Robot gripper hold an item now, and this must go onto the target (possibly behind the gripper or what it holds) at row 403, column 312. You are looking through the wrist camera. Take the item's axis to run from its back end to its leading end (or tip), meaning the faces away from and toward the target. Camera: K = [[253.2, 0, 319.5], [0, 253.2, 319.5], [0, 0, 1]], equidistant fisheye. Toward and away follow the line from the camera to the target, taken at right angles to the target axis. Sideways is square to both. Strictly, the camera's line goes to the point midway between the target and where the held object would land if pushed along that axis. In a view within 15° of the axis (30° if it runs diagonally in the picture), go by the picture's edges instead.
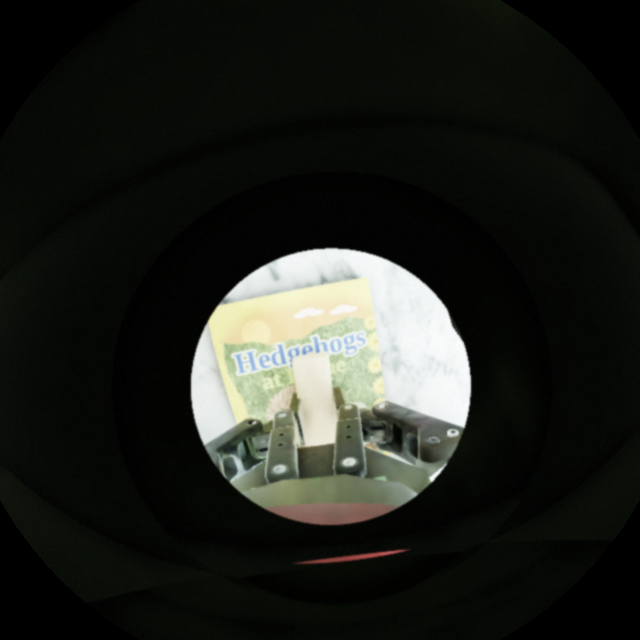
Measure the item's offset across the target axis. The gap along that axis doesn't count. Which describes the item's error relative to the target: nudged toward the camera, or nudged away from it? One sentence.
It's nudged toward the camera.

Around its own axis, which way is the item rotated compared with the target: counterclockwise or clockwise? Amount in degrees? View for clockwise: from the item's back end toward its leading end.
Clockwise, 4°

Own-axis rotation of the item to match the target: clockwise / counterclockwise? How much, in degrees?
Counterclockwise, 4°

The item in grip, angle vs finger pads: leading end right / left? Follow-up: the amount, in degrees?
0°

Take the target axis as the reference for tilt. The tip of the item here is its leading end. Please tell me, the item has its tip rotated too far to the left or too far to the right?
Too far to the right.
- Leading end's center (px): (317, 401)
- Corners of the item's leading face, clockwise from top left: (293, 355), (327, 351), (338, 440), (308, 443)
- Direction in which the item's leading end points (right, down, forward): [-0.01, -0.09, 1.00]
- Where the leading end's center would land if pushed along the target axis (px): (313, 393)
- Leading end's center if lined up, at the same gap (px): (316, 410)
